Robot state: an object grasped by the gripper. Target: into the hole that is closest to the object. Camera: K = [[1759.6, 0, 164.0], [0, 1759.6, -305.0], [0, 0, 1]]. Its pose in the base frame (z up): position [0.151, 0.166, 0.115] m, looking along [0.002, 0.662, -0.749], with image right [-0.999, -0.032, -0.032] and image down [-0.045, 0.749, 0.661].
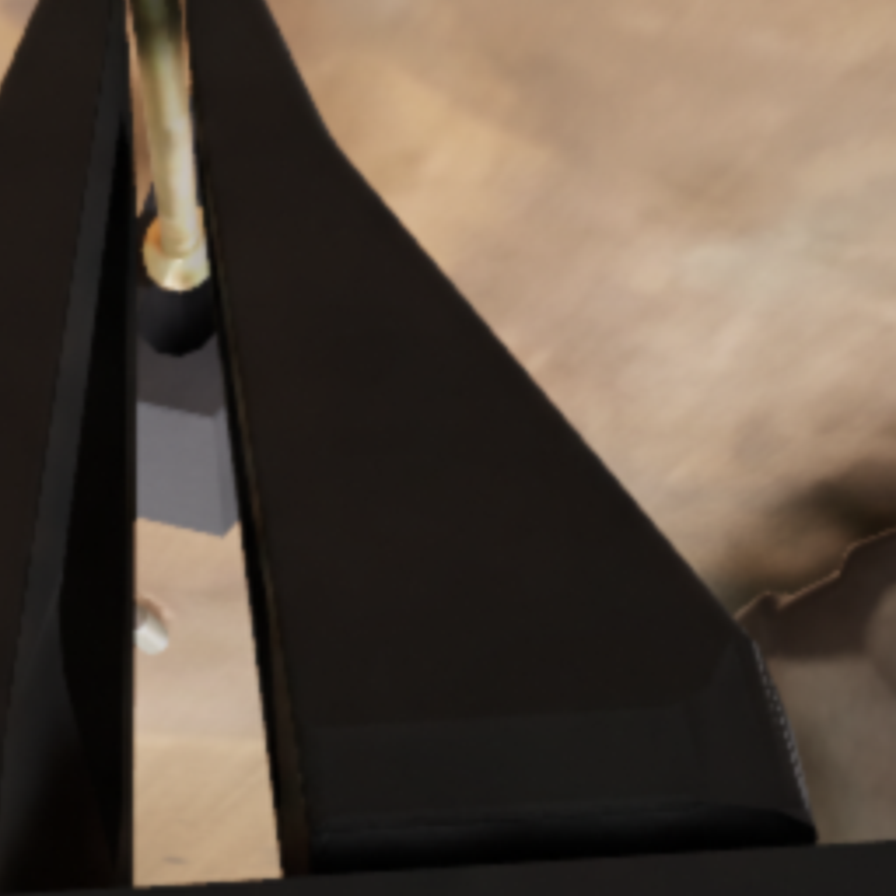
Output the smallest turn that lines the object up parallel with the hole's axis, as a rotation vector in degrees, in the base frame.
[13, 1, 1]

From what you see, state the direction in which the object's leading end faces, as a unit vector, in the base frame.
[-0.07, 0.97, -0.22]

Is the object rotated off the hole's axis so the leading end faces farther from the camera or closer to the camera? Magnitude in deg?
13° farther

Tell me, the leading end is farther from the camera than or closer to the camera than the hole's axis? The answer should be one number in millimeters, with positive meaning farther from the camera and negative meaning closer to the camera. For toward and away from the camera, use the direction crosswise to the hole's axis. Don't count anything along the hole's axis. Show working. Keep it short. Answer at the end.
Leading end at (181, 250), hole at (179, 313)
Gap along the axis ≈ 6.4 mm
Pushed straight in, it lands at (184, 282)
Its miss has a component of 29.8 px farther from the camera
Scale that way ≈ 8.41 px/mm
Offset = 29.8 / 8.41 = 3.5 mm
So: 3.5

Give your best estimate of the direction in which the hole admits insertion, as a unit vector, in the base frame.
[-0.09, 1.00, 0.00]

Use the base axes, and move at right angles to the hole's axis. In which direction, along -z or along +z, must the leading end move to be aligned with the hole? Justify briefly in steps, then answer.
Move right ≈ -0.9 mm, along [-0.99, -0.09, -0.12]
Move farther from the camera ≈ -3.5 mm, along [0.11, 0.01, -0.99]
z: -0.9 × -0.12 + -3.5 × -0.99 = 3.6 mm
So: +z

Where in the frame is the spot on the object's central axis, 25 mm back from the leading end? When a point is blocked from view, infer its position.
(172, 165)

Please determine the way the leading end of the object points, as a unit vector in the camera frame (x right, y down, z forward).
[0.04, 0.58, 0.81]

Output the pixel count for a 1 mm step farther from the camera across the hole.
8.5

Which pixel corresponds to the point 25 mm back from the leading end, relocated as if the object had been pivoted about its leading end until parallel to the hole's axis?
(168, 112)
